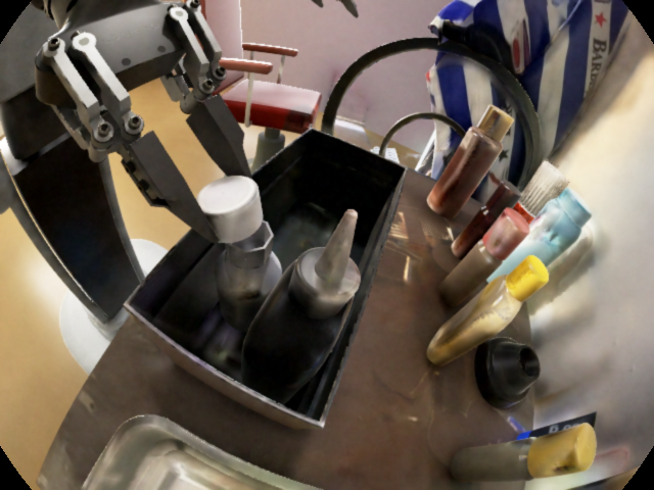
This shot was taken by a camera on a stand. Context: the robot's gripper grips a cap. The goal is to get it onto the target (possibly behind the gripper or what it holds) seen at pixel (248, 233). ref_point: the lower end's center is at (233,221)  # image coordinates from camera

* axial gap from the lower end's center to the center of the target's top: 0.0063 m
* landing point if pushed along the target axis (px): (233,229)
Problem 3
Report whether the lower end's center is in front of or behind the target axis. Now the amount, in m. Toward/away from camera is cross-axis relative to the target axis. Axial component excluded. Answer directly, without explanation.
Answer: 0.0027 m behind
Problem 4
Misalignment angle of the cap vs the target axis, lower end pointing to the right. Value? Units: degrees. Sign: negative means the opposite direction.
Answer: 13
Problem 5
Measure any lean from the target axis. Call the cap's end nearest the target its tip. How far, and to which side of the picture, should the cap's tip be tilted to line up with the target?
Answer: 13° to the left
